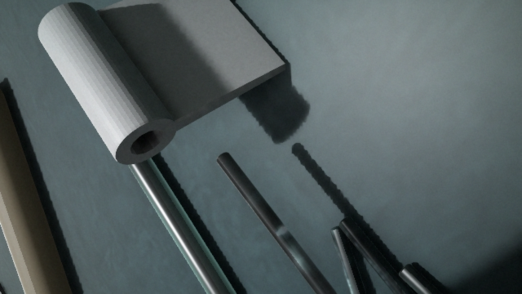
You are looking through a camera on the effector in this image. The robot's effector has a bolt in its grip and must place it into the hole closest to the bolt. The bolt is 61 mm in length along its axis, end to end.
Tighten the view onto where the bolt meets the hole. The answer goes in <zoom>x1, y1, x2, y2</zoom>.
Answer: <zoom>40, 30, 280, 270</zoom>
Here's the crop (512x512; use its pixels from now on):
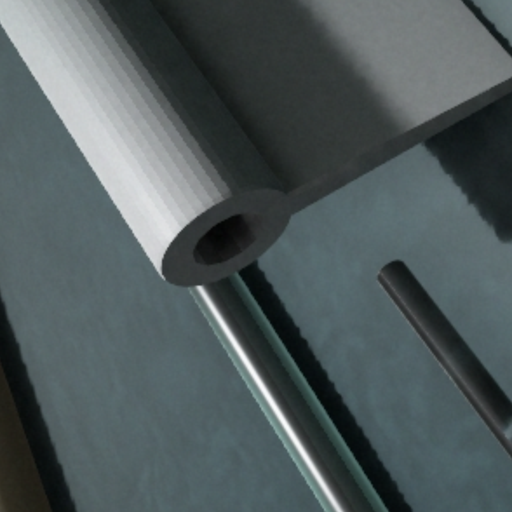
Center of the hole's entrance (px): (228, 239)
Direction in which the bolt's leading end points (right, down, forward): [-0.59, -0.73, 0.33]
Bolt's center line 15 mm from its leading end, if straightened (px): (453, 356)
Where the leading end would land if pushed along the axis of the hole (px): (345, 210)
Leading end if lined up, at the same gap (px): (273, 304)

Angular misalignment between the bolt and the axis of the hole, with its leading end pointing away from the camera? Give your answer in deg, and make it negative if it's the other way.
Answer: 0

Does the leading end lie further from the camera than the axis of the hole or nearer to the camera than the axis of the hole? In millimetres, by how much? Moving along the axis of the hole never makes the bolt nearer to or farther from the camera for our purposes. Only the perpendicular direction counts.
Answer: 12.1 mm further

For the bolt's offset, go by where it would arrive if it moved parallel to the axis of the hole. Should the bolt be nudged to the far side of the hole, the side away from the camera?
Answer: No
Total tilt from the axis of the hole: 1 degree
